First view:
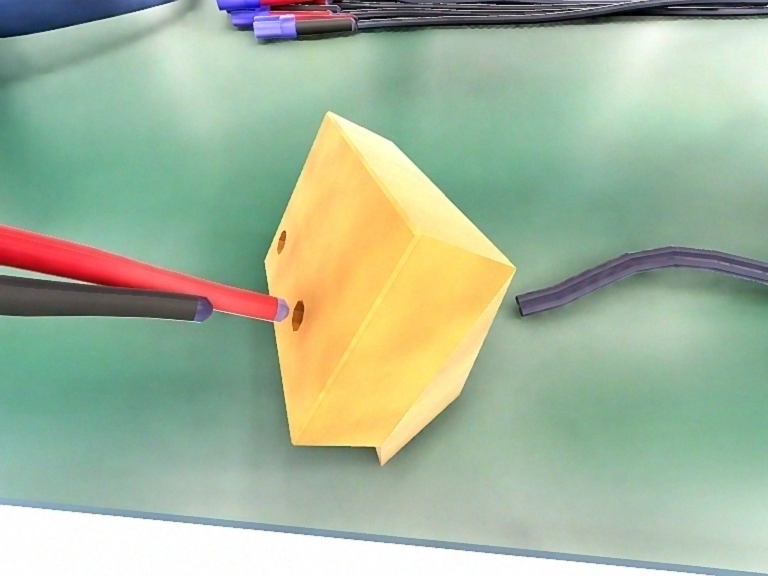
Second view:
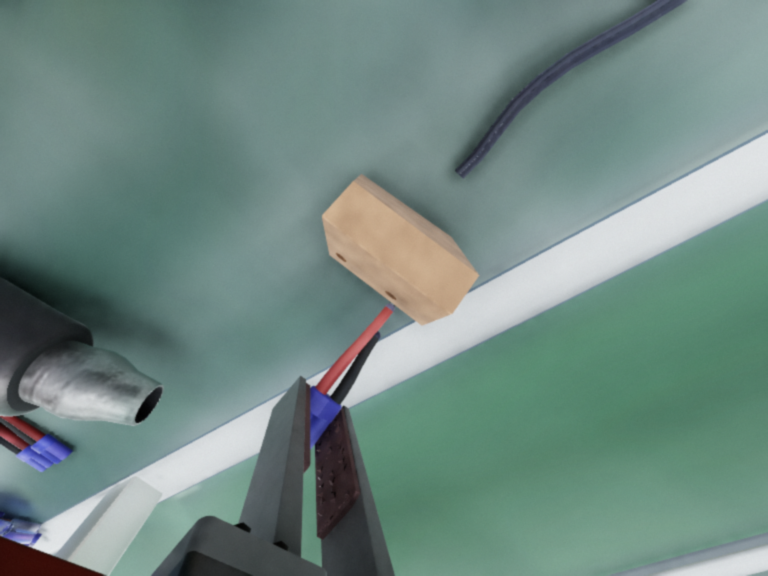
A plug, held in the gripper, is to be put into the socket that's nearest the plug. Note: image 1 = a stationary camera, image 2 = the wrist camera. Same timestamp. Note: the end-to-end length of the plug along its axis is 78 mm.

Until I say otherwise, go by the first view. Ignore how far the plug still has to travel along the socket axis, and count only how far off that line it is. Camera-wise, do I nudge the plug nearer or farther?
farther
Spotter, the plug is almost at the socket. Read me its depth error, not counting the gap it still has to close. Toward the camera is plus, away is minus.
+5 mm
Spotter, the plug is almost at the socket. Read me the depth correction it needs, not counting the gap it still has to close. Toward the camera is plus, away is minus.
-5 mm
